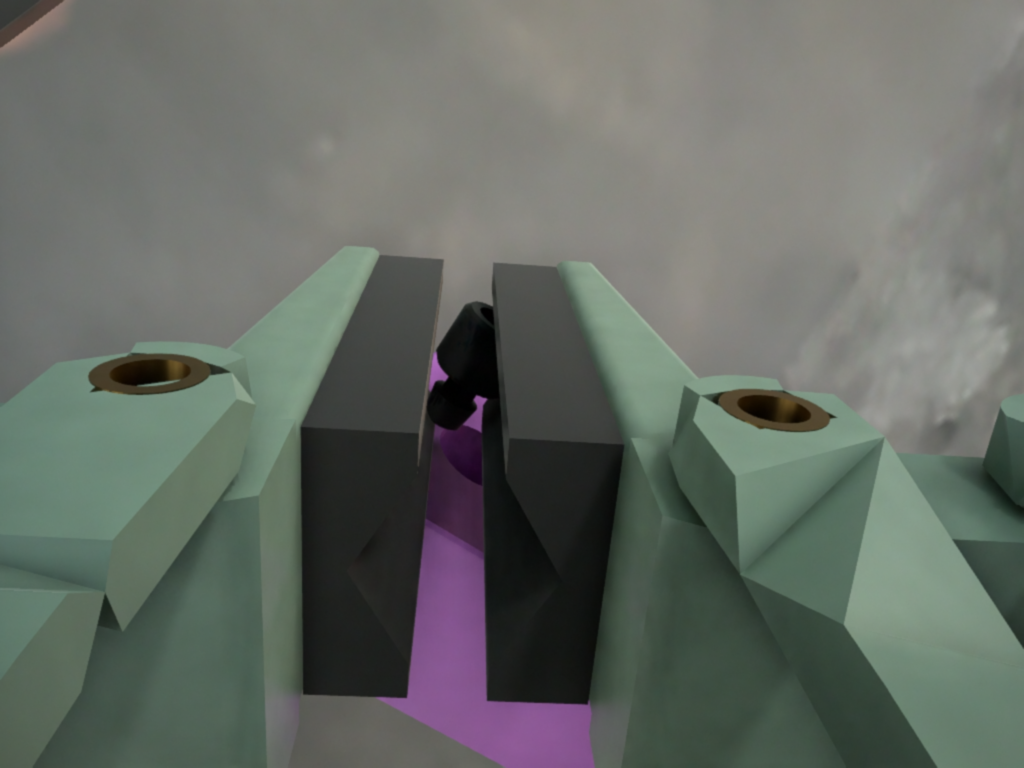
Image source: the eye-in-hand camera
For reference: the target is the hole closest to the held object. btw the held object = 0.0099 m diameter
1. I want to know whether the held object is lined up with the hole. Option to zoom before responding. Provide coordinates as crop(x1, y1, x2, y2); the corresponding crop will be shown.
crop(270, 230, 600, 560)
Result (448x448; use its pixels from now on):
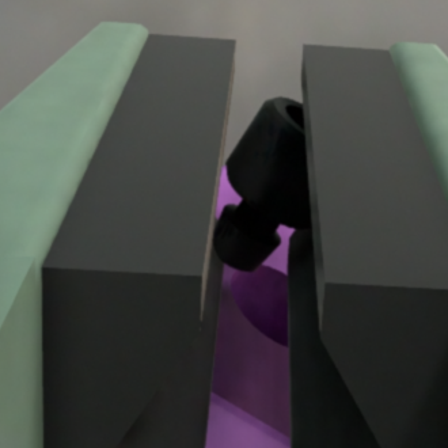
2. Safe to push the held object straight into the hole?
Not yet. Swing the held object's rear end 3.9° right and 9.2° towards the camera, pivoting on its leading end. Shift the held object 6.2 mm right and 3.9 mm away from the camera. Then push it straight in.
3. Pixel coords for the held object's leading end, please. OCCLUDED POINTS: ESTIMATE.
[230, 257]
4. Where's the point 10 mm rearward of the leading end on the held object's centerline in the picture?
[291, 167]
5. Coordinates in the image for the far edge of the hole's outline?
[297, 282]
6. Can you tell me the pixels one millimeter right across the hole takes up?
10.8
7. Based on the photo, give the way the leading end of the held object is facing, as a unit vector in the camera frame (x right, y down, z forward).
[-0.54, 0.78, 0.30]
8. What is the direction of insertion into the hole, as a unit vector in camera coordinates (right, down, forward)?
[-0.56, 0.69, 0.45]
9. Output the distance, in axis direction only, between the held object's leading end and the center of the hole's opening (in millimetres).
3.3
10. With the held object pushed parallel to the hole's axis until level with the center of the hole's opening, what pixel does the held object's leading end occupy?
[211, 282]
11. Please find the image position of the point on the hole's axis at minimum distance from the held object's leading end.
[299, 282]
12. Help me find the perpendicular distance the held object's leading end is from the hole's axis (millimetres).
7.4
